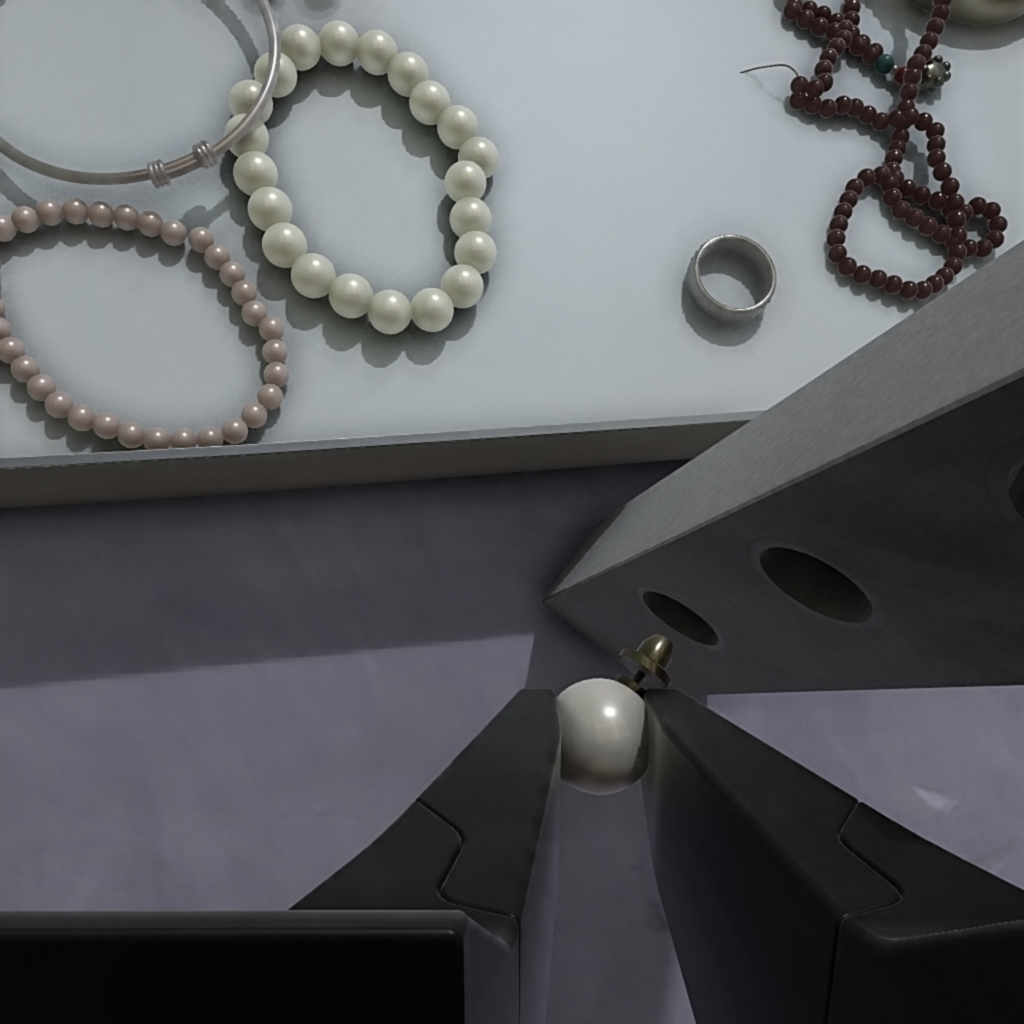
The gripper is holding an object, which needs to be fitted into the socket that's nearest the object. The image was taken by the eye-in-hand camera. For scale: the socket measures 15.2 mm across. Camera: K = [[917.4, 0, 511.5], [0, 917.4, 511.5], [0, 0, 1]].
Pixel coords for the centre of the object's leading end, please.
x=665, y=638
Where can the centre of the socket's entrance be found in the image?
x=814, y=585
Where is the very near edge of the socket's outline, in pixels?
x=830, y=565
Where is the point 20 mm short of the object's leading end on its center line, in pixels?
x=569, y=779
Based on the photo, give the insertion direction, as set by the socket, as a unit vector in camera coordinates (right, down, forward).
[0.58, -0.76, 0.28]
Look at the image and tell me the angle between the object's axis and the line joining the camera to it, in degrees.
75°
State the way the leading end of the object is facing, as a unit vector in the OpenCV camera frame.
[0.59, -0.76, 0.28]
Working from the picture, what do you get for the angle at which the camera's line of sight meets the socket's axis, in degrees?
67°
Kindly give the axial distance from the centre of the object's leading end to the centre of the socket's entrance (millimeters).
17 mm
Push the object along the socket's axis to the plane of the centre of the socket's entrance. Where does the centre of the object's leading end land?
x=739, y=527
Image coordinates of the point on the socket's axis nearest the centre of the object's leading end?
x=743, y=699
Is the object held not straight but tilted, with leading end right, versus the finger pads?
yes
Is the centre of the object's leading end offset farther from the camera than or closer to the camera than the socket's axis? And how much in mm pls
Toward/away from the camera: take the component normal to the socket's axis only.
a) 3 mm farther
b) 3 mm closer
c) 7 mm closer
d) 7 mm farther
b
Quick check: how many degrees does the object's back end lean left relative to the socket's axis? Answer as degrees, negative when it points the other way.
1
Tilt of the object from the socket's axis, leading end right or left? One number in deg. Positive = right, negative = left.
1
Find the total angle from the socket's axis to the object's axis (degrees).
1°
